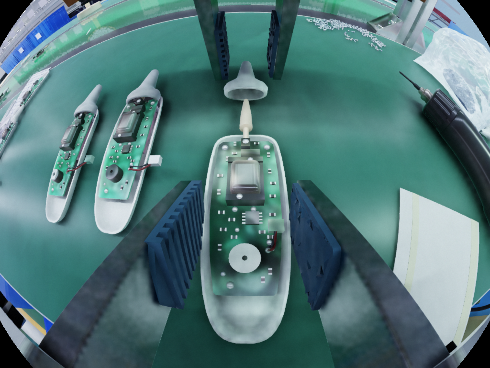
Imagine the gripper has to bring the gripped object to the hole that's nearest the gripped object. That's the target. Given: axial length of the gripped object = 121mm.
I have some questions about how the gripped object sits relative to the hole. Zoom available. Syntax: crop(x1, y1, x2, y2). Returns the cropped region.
crop(190, 60, 290, 160)
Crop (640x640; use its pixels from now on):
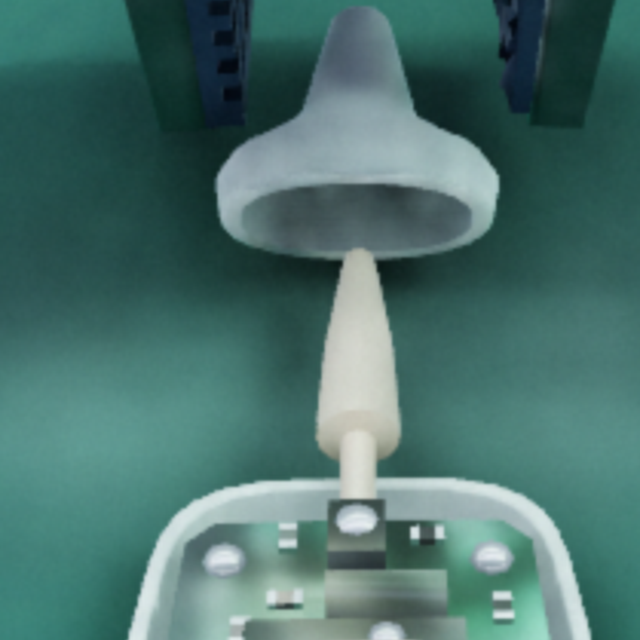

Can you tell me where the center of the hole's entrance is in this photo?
(356, 217)

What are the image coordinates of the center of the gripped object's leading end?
(359, 259)

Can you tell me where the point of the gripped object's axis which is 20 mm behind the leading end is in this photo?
(358, 400)

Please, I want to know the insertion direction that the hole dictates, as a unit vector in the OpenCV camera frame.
[0.01, -0.94, 0.35]

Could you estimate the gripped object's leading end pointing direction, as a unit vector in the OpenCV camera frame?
[0.01, -0.88, 0.48]

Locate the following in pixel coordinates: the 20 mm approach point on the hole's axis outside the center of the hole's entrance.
(353, 375)

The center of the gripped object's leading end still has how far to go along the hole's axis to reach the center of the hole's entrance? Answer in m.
0.0035 m

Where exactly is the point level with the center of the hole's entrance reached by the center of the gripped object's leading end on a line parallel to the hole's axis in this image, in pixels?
(359, 234)

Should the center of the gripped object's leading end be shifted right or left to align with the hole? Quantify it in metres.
0.0003 m left

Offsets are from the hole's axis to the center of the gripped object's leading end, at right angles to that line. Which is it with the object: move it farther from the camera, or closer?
Move it closer to the camera, 2.3 mm.

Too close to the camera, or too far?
Too far.

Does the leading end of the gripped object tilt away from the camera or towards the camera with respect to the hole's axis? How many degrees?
8 degrees away

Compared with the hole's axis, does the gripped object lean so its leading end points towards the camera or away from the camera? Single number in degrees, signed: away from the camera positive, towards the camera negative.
8
